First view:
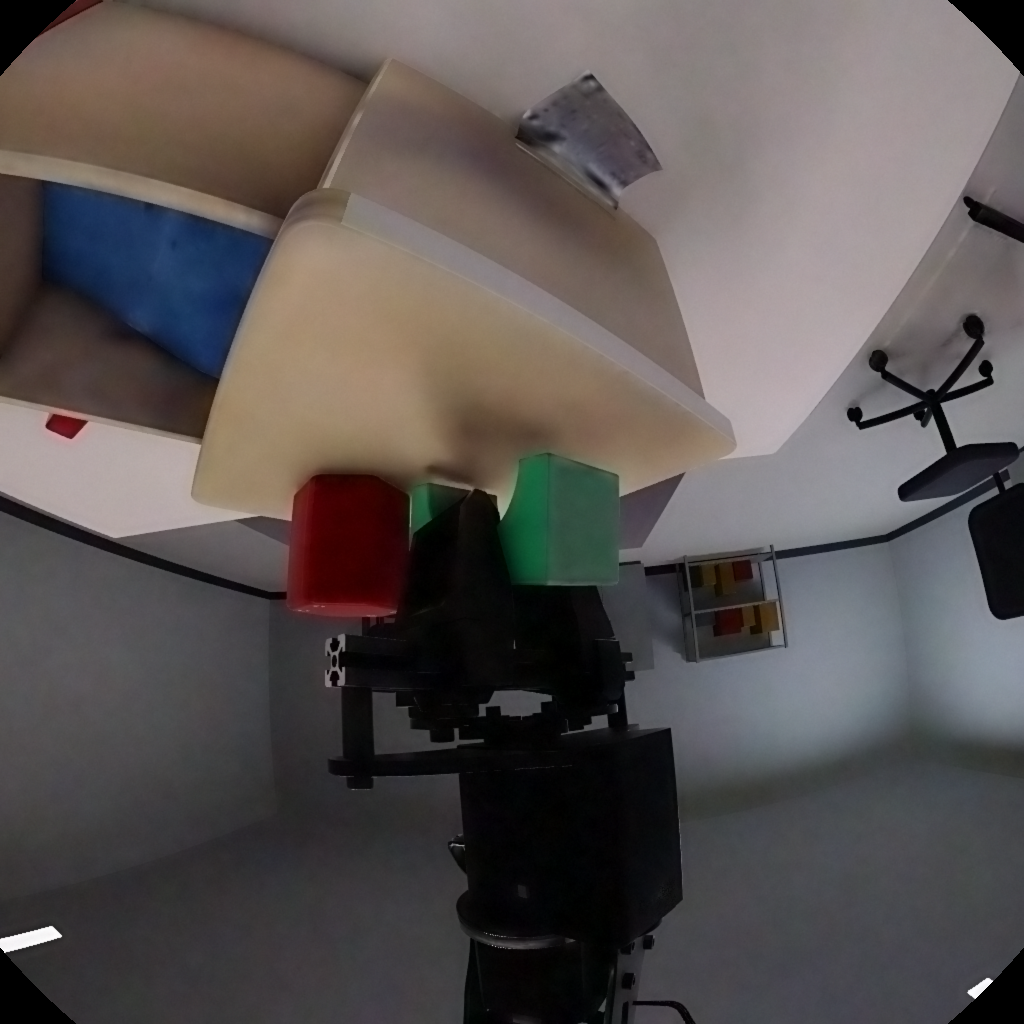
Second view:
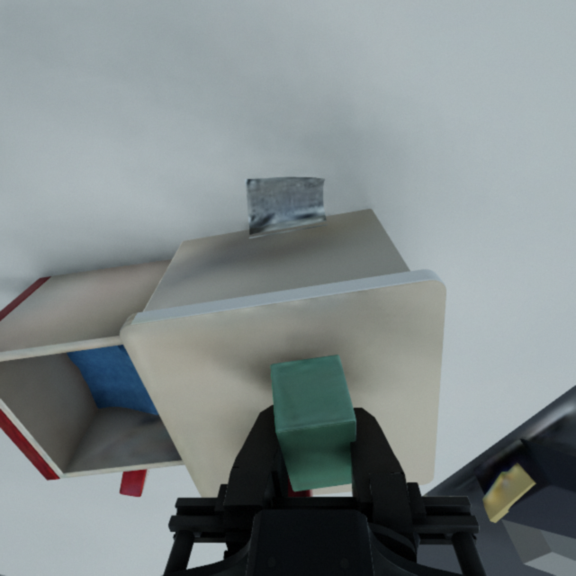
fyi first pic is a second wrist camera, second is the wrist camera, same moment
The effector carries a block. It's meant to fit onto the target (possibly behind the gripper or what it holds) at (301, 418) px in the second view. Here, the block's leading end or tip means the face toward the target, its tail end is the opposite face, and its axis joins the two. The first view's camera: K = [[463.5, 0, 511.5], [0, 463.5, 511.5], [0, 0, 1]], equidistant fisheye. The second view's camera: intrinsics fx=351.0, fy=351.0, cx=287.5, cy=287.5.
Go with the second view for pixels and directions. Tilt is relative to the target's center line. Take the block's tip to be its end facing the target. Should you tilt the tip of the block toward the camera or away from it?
away
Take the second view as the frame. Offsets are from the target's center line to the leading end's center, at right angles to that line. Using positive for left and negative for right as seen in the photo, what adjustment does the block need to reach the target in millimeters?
+5.0 mm
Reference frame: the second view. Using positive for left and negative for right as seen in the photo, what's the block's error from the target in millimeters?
-5.0 mm
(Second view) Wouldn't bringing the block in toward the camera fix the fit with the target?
No
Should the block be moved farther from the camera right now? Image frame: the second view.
Yes
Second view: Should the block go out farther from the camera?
Yes
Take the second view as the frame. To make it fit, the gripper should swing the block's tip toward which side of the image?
Right
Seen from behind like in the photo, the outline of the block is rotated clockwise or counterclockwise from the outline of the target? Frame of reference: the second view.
clockwise
